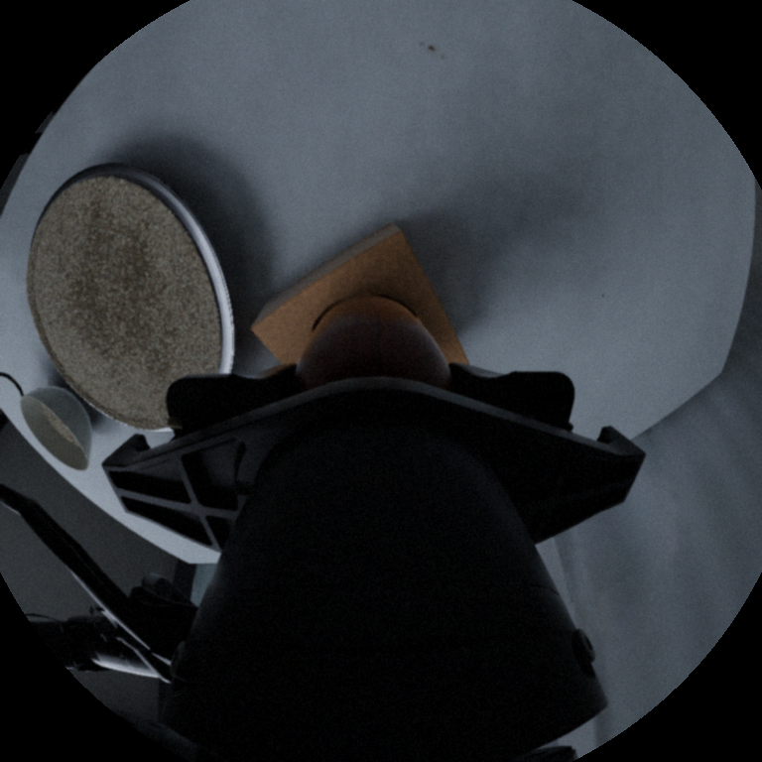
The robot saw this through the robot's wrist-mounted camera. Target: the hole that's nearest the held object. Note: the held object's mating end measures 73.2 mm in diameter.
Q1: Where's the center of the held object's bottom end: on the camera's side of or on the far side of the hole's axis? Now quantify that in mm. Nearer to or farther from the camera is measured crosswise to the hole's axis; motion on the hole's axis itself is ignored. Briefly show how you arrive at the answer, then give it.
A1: Leading end at (368, 344), hole at (367, 349)
Gap along the axis ≈ 8.4 mm
Pushed straight in, it lands at (367, 338)
Its miss has a component of 11.2 px towards the camera
Scale that way ≈ 1.4 px/mm
Offset = 11.2 / 1.4 = 8.0 mm
Answer: Camera's side, 8.0 mm

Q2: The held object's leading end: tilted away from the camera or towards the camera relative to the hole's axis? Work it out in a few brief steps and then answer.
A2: If it were straight, the held object would be seen about 30° from end-on
It's seen about 33° from end-on
Its tail end leans 33 - 30 = 3° away from the camera, so its leading end points towards the camera
Answer: Towards

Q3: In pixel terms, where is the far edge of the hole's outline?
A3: (372, 395)

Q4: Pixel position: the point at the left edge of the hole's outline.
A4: (309, 356)

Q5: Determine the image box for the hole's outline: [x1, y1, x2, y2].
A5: [308, 293, 426, 395]

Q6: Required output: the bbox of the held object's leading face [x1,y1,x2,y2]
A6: [314, 295, 421, 385]

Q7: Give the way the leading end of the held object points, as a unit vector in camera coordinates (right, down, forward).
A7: [-0.08, -0.64, 0.76]

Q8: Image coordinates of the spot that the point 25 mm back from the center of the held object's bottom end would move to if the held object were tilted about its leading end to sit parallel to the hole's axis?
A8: (371, 368)
